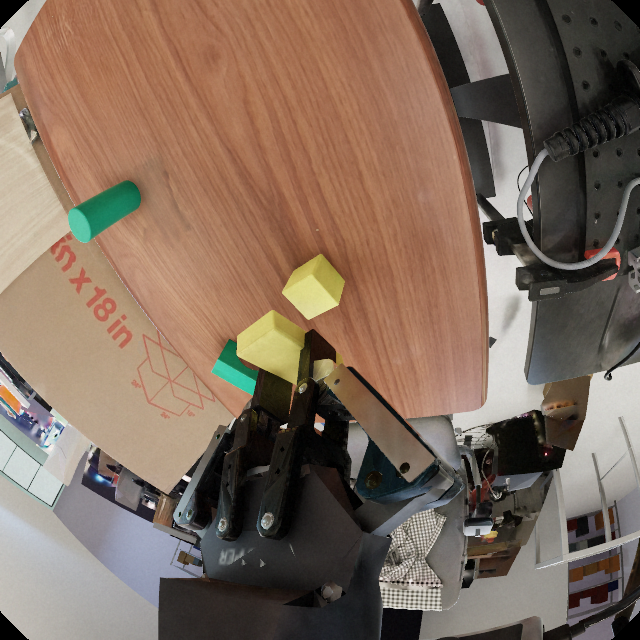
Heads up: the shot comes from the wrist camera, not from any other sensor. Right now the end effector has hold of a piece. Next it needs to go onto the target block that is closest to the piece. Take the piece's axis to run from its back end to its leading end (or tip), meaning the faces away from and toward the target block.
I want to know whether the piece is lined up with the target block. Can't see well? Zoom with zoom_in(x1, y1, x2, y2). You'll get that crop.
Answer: zoom_in(220, 270, 390, 440)
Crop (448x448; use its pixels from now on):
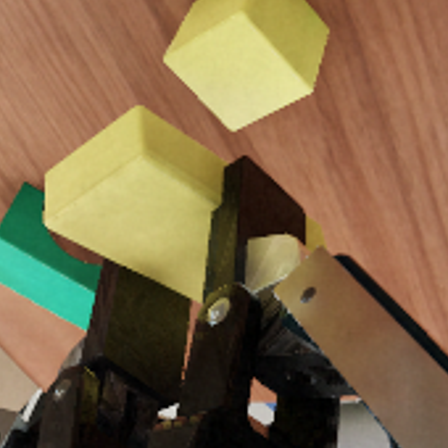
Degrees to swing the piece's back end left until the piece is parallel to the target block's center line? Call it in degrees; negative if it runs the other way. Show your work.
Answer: Leading end at (191, 200)
10 mm back along its center line: (194, 237)
If it were straight, that would be at (178, 233)
The difference has a component of 17.0 px right
At about 4.72 px/mm, that's 17.0 / 4.72 = 3.6 mm
Its back end leans asin(3.6 / 10) = 21° that way, so its leading end points left
Answer: +21
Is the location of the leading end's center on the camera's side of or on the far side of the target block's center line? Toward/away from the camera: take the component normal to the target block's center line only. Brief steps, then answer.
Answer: Leading end at (191, 200), target block at (235, 76)
Gap along the axis ≈ 42.5 mm
Pushed straight on, it lands at (236, 84)
Its miss has a component of 6.8 px away from the camera
Scale that way ≈ 2.98 px/mm
Offset = 6.8 / 2.98 = 2.3 mm
Answer: Far side
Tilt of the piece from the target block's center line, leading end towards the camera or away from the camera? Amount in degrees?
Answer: 0°
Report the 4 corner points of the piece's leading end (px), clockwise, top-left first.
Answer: (42, 172), (138, 100), (322, 223), (230, 274)
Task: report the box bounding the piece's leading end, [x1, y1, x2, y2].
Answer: [42, 100, 322, 274]
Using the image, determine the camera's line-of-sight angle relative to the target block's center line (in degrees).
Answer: 39°
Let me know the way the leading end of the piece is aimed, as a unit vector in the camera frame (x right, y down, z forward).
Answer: [-0.14, -0.74, 0.66]
